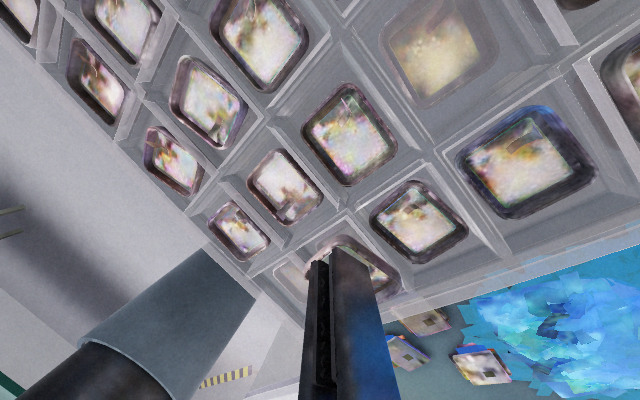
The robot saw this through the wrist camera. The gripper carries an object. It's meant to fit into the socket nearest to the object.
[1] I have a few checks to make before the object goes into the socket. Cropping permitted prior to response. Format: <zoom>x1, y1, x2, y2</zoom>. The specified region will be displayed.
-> <zoom>220, 100, 480, 360</zoom>
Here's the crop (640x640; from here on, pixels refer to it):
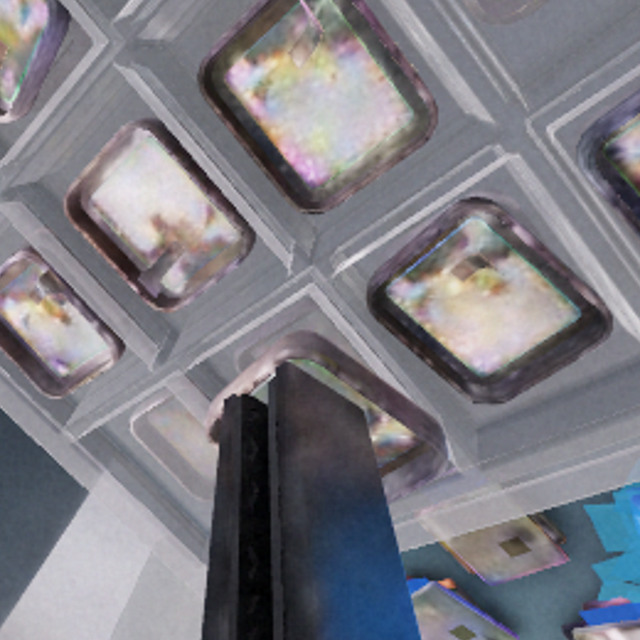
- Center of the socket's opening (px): (312, 423)
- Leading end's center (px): (323, 417)
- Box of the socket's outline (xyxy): [176, 292, 463, 528]
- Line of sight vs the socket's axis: 43°
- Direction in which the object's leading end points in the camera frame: [0.19, -0.48, 0.86]
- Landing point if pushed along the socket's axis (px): (330, 380)
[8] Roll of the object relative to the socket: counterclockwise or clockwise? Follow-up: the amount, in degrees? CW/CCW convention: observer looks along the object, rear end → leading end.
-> 11° counterclockwise
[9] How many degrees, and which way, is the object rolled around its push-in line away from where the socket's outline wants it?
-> 11° counterclockwise.
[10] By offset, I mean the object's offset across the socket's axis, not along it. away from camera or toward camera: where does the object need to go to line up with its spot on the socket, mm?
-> away from camera, 15.8 mm
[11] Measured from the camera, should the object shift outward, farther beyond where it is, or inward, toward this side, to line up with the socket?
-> Outward
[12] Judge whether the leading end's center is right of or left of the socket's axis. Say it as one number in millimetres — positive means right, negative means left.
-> 2.3
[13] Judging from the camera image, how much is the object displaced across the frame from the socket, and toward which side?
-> 2.3 mm toward the right
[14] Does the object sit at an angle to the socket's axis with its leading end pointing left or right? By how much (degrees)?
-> 5° left
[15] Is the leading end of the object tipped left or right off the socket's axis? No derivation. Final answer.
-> Left
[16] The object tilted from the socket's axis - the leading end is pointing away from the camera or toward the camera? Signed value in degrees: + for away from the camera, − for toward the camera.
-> -5
